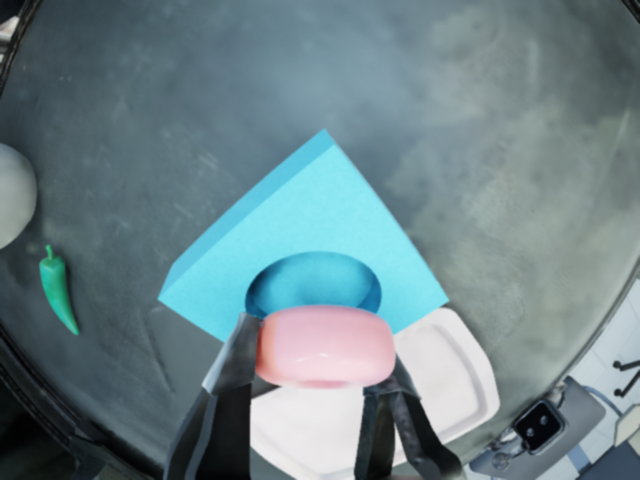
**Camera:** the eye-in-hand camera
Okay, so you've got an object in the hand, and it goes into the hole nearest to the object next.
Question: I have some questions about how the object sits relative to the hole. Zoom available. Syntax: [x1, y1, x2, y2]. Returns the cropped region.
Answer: [180, 180, 440, 440]
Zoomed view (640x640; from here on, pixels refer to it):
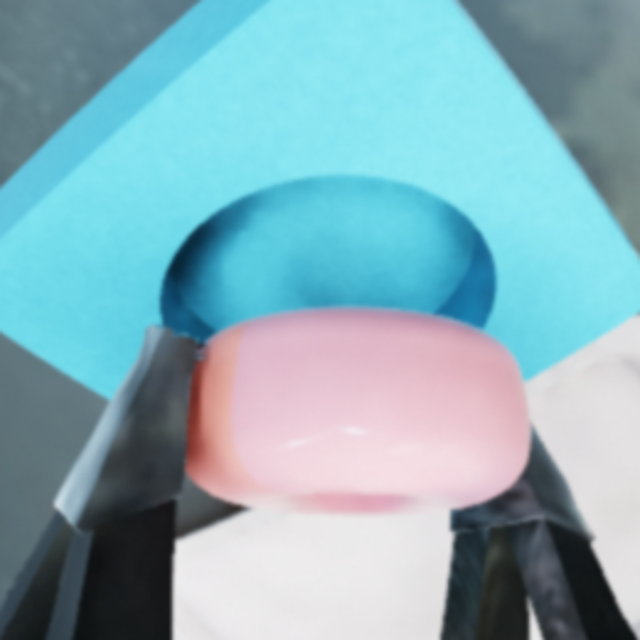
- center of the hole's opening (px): [331, 313]
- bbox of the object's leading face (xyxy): [208, 298, 502, 392]
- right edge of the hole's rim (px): [496, 287]
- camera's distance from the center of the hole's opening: 13.3 cm
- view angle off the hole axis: 46.7 degrees
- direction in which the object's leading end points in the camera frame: [0.02, -0.82, 0.57]
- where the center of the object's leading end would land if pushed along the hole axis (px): [348, 314]

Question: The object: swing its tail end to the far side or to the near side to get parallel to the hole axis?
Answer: near side

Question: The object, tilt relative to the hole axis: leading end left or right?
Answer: right

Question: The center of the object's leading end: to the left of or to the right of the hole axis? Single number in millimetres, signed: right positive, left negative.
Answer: 3.1

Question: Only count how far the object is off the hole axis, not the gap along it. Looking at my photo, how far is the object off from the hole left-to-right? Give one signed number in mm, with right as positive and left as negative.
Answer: +3.1 mm

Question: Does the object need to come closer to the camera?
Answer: Yes.
